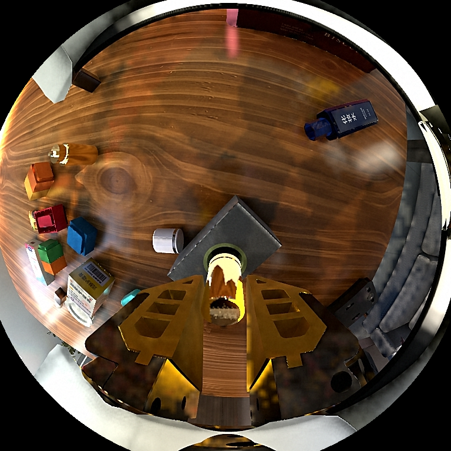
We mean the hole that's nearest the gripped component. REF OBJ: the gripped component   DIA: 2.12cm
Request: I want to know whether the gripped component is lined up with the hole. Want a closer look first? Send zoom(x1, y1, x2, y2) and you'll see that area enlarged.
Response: zoom(170, 200, 290, 320)
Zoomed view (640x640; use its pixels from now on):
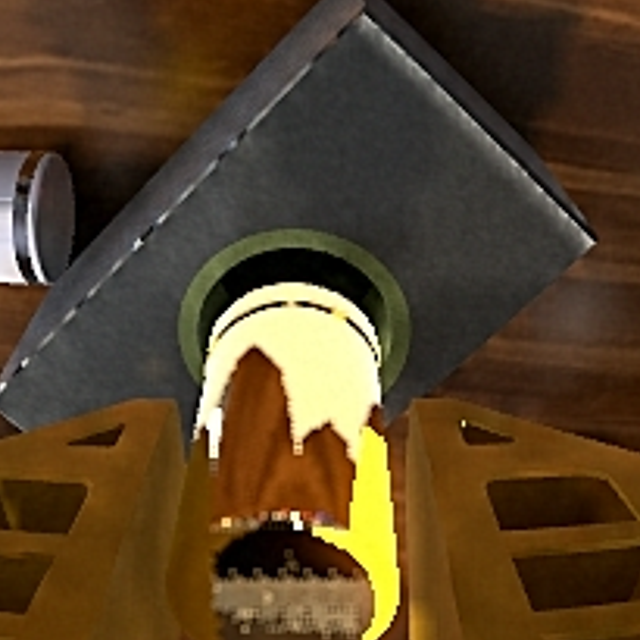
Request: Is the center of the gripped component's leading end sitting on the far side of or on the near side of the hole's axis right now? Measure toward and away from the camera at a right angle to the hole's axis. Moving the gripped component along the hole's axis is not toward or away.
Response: Near side
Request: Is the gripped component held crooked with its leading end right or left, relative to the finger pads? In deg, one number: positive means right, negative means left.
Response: 0
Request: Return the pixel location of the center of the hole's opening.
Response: (294, 336)
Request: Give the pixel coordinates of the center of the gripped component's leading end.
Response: (293, 358)
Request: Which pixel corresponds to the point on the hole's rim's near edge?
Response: (297, 247)
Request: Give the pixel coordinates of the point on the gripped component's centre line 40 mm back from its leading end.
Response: (283, 596)
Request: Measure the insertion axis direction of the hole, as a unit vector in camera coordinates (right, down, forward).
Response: [0.01, -0.30, 0.96]
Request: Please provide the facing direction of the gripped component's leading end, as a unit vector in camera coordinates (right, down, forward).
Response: [0.02, -0.31, 0.95]
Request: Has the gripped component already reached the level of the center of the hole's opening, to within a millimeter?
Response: No
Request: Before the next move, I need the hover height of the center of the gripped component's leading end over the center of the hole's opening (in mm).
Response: 9 mm
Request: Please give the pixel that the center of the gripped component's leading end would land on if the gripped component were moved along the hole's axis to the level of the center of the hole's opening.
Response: (295, 323)
